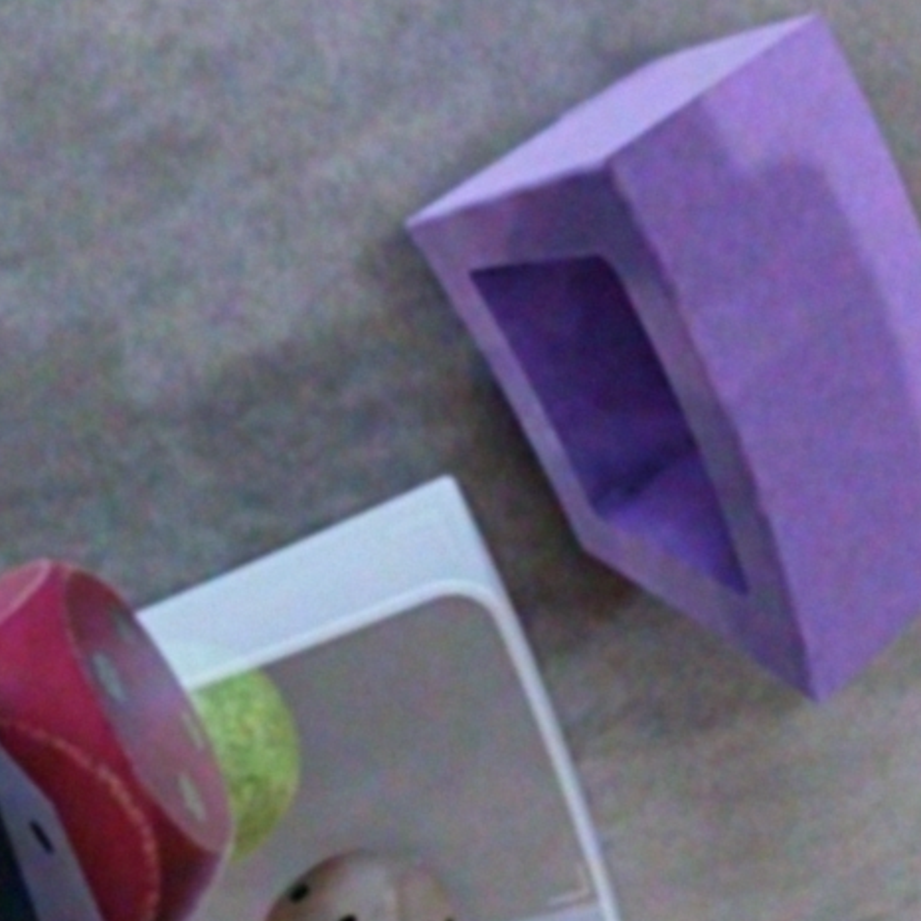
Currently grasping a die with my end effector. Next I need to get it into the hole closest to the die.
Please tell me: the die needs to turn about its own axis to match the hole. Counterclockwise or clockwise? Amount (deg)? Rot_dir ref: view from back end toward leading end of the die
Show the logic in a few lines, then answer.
Across its leading end, its midline runs from [60, 565] to [239, 829]
Matched to the hole, that would run from [60, 567] to [239, 827]
So it's rolled about 1° counterclockwise
So: clockwise, 1 degree

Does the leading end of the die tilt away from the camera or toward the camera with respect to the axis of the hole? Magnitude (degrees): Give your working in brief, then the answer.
Leading end at [156, 706]
20 mm back along its center line: [41, 768]
If it were straight, that would be at [42, 771]
The difference has a component of 1.1 px away from the camera
At about 2.49 px/mm, that's 1.1 / 2.49 = 0.4 mm
Its back end leans asin(0.4 / 20) = 1° that way, so its leading end points toward the camera
So: toward, 1 degree

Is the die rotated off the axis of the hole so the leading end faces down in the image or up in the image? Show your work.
Leading end at [156, 706]
20 mm back along its center line: [41, 768]
If it were straight, that would be at [42, 771]
The difference has a component of 3.7 px up in the image
At about 6.68 px/mm, that's 3.7 / 6.68 = 0.6 mm
Its back end leans asin(0.6 / 20) = 2° that way, so its leading end points down in the image
So: down

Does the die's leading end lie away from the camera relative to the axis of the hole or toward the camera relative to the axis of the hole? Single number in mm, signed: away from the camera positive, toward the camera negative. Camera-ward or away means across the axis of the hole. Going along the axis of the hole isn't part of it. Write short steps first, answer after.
Leading end at [156, 706], hole at [603, 413]
Gap along the axis ≈ 82.7 mm
Pushed straight in, it lands at [634, 388]
Its miss has a component of 39.9 px toward the camera
Scale that way ≈ 2.4 px/mm
Offset = 39.9 / 2.4 = 16.6 mm
So: -16.6

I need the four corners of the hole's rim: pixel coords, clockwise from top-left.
[464, 269], [606, 253], [753, 602], [594, 515]

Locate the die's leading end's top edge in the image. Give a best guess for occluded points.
[74, 558]

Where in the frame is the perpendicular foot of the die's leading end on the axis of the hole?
[177, 694]
